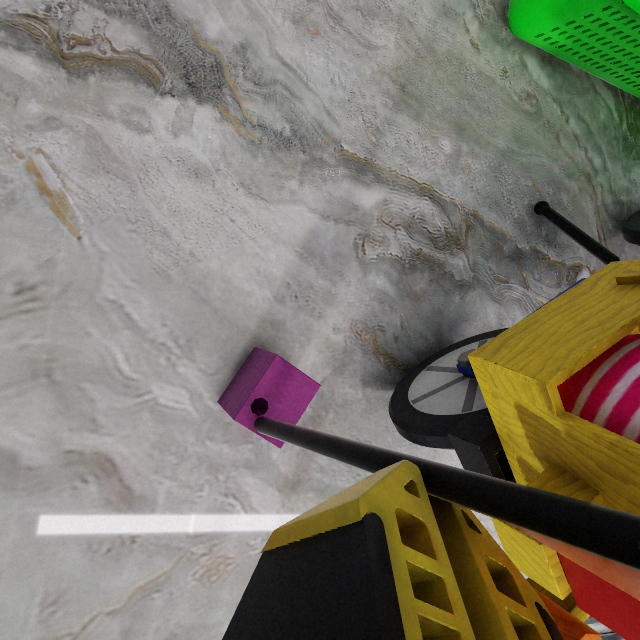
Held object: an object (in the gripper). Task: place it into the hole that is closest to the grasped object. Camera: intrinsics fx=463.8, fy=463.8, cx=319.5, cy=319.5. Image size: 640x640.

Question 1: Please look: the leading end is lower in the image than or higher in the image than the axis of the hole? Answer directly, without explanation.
Lower

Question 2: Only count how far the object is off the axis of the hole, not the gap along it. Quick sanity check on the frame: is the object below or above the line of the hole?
Below

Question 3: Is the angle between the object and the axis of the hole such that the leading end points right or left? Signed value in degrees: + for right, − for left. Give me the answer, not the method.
-4

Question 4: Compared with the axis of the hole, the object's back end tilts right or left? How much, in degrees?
Right, 4 degrees

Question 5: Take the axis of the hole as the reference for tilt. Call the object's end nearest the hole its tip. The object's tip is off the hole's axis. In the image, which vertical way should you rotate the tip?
Up

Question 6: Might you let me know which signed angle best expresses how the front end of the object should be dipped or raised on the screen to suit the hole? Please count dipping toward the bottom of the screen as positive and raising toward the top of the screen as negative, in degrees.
-7°

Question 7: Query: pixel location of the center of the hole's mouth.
(259, 406)

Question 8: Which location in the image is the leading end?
(260, 424)

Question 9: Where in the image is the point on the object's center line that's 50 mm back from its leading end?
(299, 436)

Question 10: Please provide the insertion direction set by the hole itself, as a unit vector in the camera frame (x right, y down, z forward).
[-0.38, -0.03, 0.92]

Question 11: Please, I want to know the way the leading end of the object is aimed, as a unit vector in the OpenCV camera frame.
[-0.45, 0.09, 0.89]

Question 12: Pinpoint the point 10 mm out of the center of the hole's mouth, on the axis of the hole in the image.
(264, 410)

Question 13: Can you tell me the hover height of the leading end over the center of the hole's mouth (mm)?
3.1 mm

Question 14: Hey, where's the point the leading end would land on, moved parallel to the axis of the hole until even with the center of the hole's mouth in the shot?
(258, 422)

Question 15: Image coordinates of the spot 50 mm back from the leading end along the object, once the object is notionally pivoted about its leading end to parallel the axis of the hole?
(291, 452)

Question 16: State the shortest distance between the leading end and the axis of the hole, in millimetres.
8.5 mm
